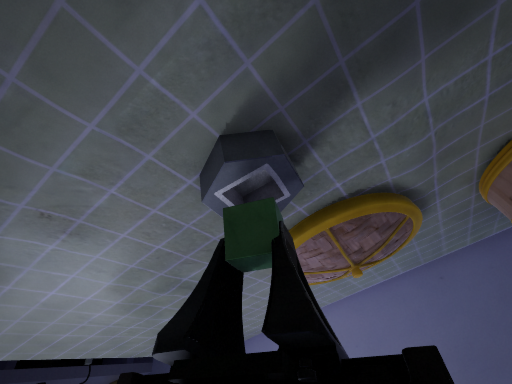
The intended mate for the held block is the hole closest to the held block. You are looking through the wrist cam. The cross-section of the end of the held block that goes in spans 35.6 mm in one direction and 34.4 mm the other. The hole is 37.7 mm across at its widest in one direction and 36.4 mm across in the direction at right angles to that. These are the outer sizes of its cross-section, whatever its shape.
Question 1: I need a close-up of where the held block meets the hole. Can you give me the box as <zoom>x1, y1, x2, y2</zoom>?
<zoom>170, 130, 330, 290</zoom>
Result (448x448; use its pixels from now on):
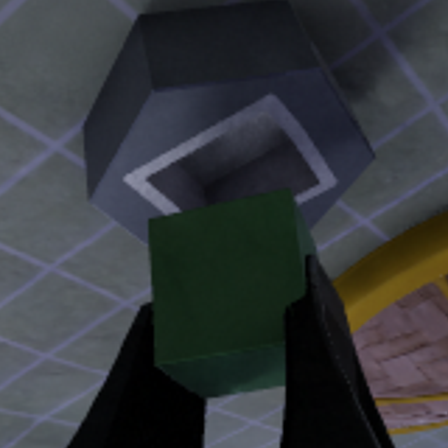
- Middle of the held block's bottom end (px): [238, 232]
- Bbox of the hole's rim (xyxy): [144, 107, 323, 240]
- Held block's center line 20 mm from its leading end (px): [245, 307]
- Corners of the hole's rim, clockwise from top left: [144, 178], [267, 107], [323, 181], [214, 240]
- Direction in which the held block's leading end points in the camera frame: [-0.09, -0.84, 0.54]
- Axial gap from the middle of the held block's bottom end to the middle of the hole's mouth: 19.0 mm
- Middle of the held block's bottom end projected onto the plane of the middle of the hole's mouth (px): [223, 178]
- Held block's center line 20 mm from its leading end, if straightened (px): [256, 298]

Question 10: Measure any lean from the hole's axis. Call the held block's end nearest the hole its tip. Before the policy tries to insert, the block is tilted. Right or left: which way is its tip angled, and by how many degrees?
Right, 8.8 degrees

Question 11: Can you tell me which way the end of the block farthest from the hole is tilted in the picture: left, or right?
Left

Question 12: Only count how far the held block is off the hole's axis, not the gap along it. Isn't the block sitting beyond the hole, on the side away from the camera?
No

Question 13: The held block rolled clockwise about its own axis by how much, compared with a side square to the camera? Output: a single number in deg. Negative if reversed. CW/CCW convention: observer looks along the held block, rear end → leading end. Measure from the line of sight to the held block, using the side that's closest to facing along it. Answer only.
-14.0

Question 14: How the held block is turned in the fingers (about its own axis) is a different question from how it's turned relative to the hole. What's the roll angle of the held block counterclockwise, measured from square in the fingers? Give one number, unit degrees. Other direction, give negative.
-9.0

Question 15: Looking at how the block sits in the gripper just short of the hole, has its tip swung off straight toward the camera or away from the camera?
Its tip has swung 9.1° toward the camera.

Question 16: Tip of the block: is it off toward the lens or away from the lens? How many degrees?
Toward the lens, 9.1°

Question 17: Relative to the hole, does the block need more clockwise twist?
No.
